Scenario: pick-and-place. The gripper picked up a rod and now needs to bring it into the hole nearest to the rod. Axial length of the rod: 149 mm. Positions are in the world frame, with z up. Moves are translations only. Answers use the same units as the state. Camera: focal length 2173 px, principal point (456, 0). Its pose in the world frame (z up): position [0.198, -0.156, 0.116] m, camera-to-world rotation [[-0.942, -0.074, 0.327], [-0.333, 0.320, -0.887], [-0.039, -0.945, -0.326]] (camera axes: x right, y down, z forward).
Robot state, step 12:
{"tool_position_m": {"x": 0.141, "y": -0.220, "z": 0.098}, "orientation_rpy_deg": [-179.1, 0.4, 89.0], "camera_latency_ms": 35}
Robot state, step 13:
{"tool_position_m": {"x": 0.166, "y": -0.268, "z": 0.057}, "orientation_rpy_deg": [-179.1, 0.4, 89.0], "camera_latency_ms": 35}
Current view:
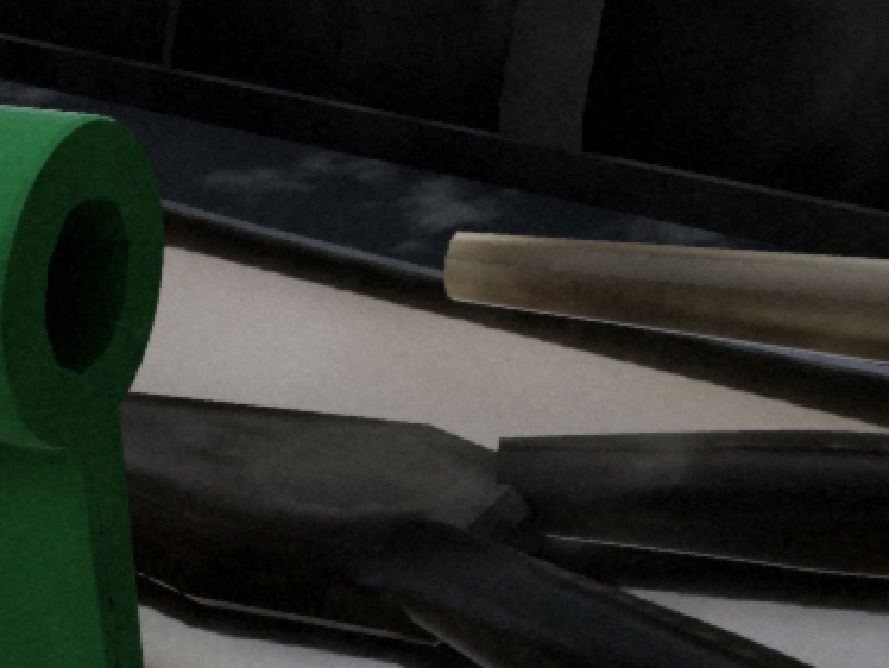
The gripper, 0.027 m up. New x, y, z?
{"x": 0.166, "y": -0.268, "z": 0.084}

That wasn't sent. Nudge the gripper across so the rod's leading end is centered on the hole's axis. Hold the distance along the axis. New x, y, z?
{"x": 0.166, "y": -0.267, "z": 0.053}

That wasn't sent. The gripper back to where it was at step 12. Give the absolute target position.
{"x": 0.141, "y": -0.220, "z": 0.098}
